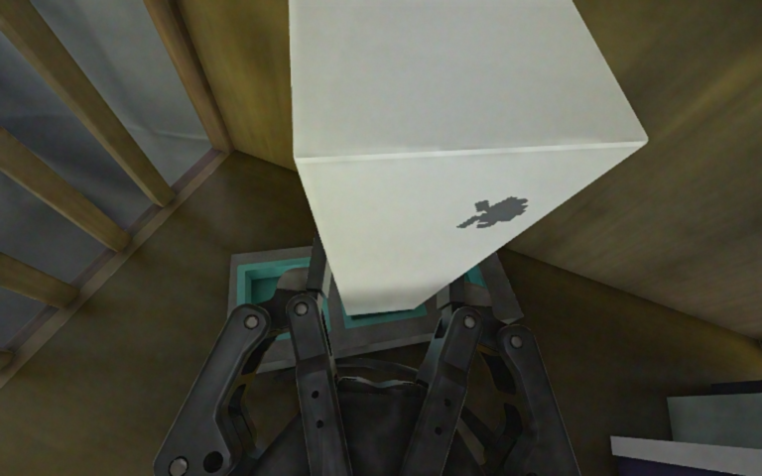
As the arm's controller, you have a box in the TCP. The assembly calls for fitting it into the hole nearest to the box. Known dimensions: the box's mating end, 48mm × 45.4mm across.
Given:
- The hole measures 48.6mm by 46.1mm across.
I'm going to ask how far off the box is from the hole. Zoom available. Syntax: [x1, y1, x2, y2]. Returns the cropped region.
[180, 0, 570, 390]
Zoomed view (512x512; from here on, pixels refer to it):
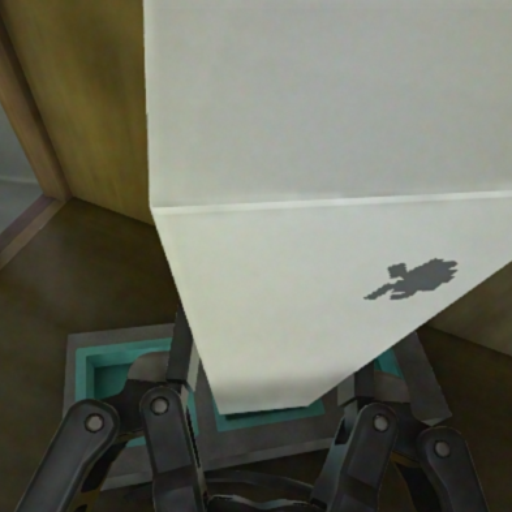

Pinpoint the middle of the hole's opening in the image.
(261, 372)

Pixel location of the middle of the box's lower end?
(259, 367)

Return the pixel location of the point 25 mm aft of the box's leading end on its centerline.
(262, 355)

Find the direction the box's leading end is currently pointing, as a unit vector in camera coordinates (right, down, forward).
[-0.07, 0.36, 0.93]

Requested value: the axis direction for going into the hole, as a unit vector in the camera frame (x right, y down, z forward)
[-0.12, 0.51, 0.85]

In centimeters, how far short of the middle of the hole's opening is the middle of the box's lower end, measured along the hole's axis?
0.52 cm

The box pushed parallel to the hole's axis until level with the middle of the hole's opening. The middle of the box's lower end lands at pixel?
(257, 371)

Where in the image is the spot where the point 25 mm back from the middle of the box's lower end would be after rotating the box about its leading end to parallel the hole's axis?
(264, 347)

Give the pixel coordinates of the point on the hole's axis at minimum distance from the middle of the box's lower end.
(262, 369)

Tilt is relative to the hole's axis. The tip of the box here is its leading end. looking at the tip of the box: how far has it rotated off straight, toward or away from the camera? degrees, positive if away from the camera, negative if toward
+10.3°

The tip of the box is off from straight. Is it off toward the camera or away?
away

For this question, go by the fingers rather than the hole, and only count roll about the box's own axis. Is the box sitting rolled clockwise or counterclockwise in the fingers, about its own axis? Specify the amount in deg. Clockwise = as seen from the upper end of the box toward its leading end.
10.5° counterclockwise

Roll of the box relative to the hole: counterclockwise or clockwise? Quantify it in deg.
4.2° clockwise

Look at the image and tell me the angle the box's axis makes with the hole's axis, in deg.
10.3
